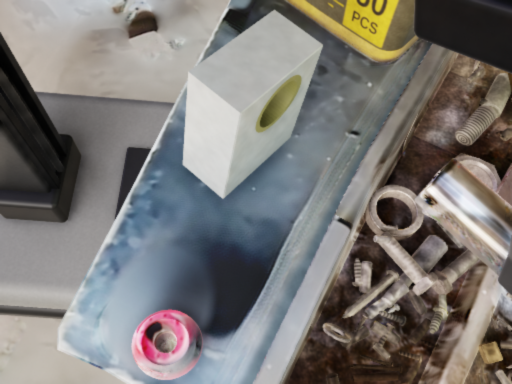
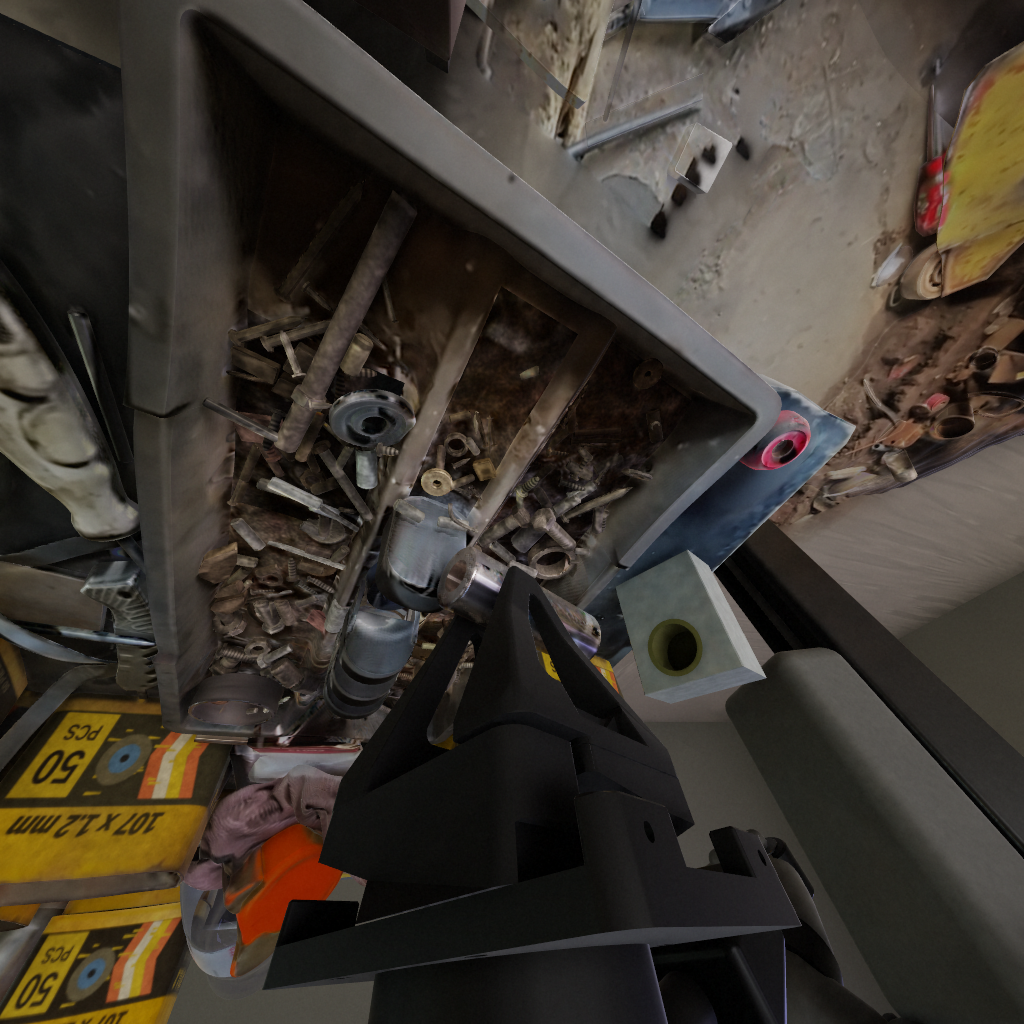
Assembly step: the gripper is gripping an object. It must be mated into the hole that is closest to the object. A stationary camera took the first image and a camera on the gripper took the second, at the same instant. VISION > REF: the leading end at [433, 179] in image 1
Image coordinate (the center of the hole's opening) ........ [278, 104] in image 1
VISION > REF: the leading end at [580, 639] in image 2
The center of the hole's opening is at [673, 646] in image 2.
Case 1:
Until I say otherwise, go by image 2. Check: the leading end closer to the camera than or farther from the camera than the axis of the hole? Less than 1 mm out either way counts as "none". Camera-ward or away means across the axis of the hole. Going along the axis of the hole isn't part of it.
none
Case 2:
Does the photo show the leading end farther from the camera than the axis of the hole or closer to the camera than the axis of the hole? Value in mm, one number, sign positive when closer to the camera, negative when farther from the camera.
-0.3
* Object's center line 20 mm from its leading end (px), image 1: [466, 207]
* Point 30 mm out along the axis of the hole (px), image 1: [323, 138]
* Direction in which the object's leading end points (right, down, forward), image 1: [-0.72, -0.67, 0.20]
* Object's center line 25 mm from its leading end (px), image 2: [548, 623]
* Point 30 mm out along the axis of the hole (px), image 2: [648, 634]
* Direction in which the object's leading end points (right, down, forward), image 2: [0.73, 0.49, 0.48]
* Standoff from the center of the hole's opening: 84.4 mm
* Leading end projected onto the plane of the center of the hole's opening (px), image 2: [665, 672]
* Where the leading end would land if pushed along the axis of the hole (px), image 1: [297, 76]
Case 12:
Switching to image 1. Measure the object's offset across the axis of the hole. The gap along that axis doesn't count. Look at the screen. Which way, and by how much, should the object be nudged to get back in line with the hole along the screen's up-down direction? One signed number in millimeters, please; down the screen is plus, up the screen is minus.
+16.8 mm
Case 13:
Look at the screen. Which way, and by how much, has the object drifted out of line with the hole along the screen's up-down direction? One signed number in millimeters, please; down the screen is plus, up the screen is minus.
-16.8 mm
